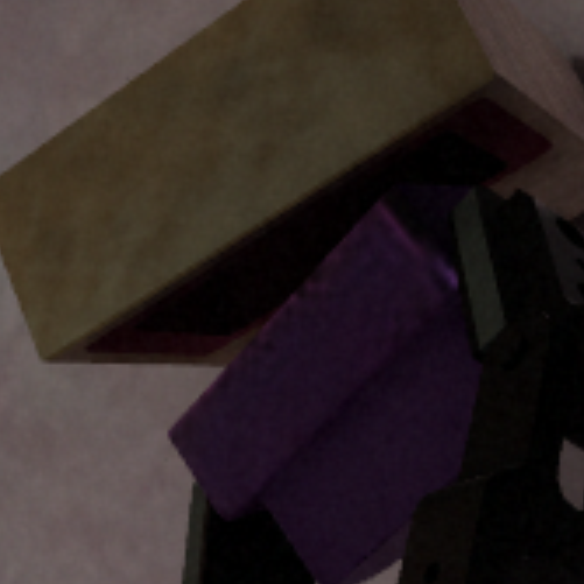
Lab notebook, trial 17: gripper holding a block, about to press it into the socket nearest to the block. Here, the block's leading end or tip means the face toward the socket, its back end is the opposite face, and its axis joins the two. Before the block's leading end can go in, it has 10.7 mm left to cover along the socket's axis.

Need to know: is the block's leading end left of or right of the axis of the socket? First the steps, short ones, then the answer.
Leading end at (326, 311), socket at (324, 245)
Gap along the axis ≈ 10.7 mm
Pushed straight in, it lands at (301, 257)
Its miss has a component of 26.6 px left
Scale that way ≈ 5.76 px/mm
Offset = 26.6 / 5.76 = 4.6 mm
So: Left
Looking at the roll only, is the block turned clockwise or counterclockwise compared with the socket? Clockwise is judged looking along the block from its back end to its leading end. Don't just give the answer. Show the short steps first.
Across its leading end, its midline runs from (221, 423) to (445, 184)
Matched to the socket, that would run from (201, 426) to (460, 187)
So it's rolled about 11° counterclockwise
So: Counterclockwise
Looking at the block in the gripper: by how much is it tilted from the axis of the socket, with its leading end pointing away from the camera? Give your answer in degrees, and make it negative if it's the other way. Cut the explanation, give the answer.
+5
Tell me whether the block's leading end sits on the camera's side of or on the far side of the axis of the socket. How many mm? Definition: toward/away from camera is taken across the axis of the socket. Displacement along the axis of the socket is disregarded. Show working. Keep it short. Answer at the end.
Leading end at (326, 311), socket at (324, 245)
Gap along the axis ≈ 10.7 mm
Pushed straight in, it lands at (301, 257)
Its miss has a component of 0.9 px away from the camera
Scale that way ≈ 1.74 px/mm
Offset = 0.9 / 1.74 = 0.5 mm
So: Far side, 0.5 mm
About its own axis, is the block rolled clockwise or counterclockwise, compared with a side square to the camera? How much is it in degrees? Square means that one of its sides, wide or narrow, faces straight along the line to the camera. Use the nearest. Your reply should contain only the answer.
Counterclockwise, 30°
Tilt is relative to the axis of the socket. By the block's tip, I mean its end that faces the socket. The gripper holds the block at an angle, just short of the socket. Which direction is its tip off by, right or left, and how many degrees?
Left, 11 degrees
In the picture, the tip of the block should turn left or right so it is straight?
right
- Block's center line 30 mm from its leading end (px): (428, 452)
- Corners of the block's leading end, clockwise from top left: (394, 181), (489, 186), (273, 411), (162, 436)
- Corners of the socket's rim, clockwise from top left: (128, 329), (447, 129), (511, 165), (229, 336)
